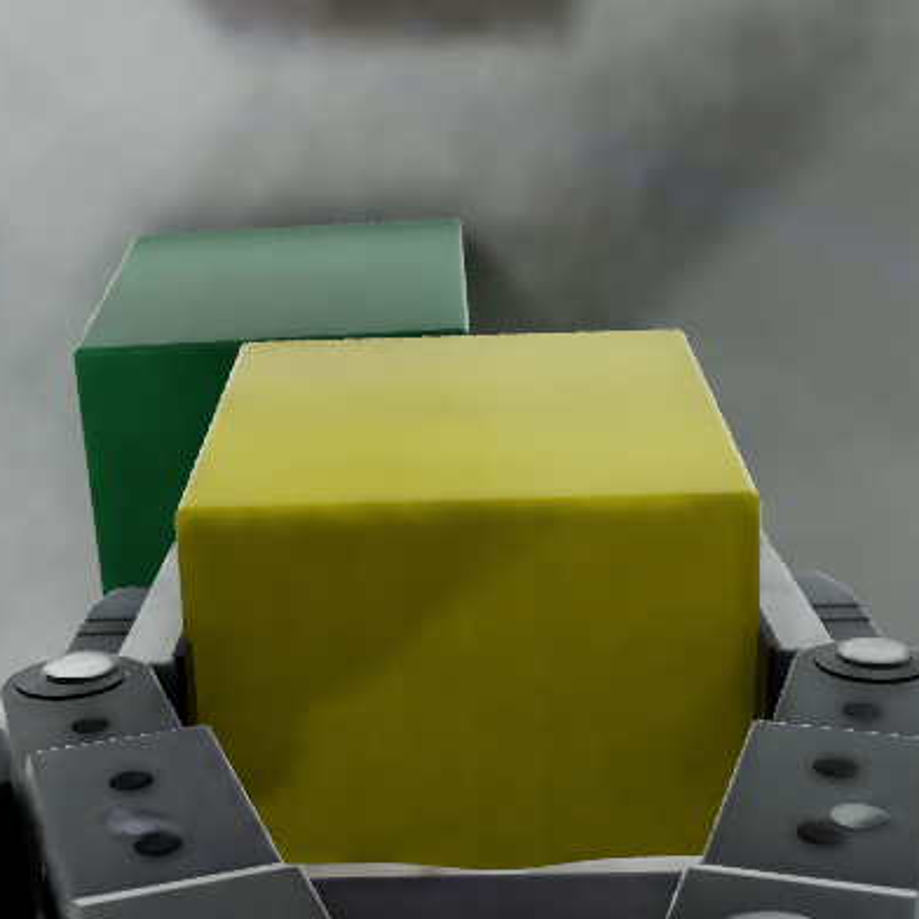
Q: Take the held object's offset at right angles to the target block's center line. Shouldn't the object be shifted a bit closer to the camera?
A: No

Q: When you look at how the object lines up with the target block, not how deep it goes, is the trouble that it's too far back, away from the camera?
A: No

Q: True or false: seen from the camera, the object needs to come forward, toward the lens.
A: False

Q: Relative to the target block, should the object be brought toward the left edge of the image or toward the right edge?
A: It should be brought toward the left edge.

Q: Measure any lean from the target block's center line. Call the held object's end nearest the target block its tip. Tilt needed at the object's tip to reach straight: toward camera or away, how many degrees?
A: Toward, 4°
